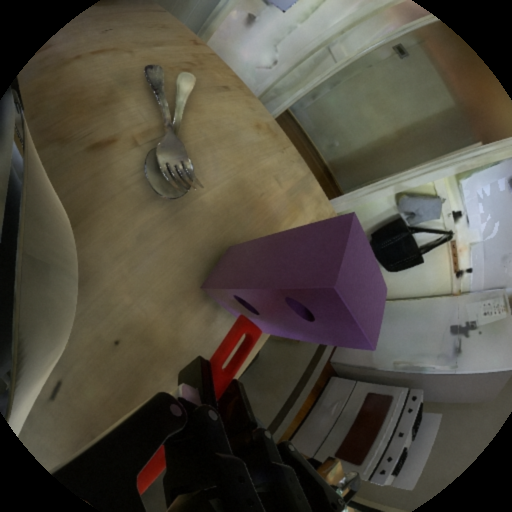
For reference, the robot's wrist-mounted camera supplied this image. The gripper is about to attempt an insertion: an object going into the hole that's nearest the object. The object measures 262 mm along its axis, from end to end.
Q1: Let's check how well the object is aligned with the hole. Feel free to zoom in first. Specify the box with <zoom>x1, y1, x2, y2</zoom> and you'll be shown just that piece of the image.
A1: <zoom>190, 250, 330, 390</zoom>
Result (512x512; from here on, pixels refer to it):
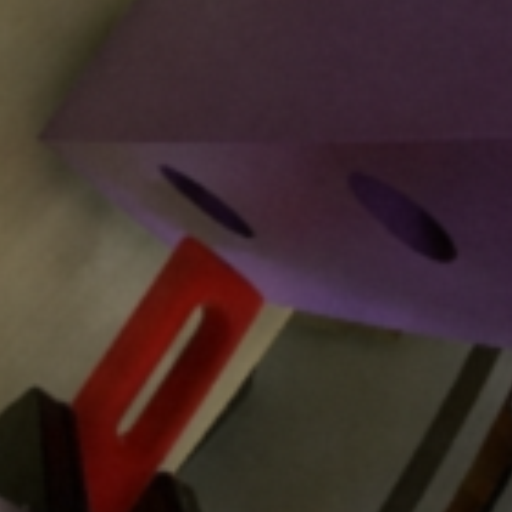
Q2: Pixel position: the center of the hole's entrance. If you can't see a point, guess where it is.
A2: (209, 204)
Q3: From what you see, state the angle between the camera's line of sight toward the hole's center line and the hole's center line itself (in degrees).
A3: 73
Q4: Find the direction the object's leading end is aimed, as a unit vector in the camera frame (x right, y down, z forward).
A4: [0.52, -0.70, 0.49]
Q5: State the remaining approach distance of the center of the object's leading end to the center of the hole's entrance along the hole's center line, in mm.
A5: 6.6 mm
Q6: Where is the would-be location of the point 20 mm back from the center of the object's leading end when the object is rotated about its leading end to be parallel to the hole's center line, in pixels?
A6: (176, 364)
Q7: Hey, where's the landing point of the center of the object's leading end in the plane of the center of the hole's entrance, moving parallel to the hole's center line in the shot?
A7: (248, 234)
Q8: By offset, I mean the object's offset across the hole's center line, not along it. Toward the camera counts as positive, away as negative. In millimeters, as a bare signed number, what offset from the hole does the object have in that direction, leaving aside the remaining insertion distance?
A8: -5.2
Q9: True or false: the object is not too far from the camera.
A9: False
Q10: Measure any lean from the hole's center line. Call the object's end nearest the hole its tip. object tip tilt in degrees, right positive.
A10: 4
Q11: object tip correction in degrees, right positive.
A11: -4
